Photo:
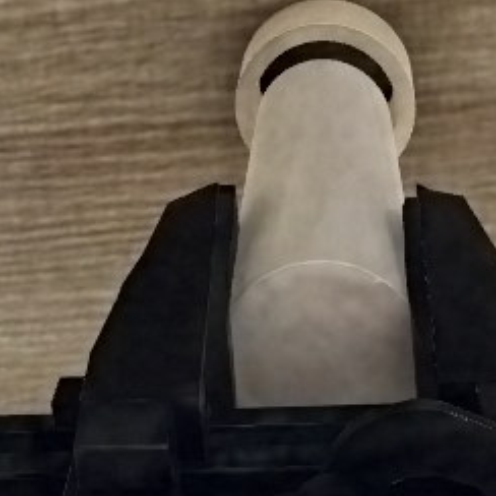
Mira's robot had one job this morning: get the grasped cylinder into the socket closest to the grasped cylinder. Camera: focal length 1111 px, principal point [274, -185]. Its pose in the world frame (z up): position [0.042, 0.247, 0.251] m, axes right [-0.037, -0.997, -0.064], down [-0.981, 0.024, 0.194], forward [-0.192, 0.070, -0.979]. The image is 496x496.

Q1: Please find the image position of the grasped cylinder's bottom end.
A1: [323, 124]
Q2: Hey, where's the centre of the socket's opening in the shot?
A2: [324, 108]
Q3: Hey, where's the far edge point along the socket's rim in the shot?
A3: [321, 174]
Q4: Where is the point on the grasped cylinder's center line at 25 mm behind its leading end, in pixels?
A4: [323, 169]
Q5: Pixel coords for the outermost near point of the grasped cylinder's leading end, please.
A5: [326, 58]
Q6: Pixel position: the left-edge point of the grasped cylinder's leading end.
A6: [256, 120]
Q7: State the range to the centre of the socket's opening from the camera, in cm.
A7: 26.1 cm
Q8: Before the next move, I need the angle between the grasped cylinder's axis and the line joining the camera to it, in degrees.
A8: 20
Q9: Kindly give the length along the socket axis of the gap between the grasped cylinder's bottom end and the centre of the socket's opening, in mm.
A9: 7.9
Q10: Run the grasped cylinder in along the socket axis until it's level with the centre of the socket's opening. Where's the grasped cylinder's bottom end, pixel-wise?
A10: [324, 107]
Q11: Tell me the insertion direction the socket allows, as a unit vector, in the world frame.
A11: [0.00, 0.00, -1.00]
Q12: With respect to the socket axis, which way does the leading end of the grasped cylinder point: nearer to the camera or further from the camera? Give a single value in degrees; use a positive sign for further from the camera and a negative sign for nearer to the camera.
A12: 7
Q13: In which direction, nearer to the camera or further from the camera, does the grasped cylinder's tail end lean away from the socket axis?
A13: nearer
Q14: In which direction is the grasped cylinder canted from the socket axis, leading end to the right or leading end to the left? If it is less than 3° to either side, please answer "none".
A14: none
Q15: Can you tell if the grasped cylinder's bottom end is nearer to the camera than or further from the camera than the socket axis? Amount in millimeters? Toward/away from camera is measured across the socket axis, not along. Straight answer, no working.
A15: 0.2 mm nearer
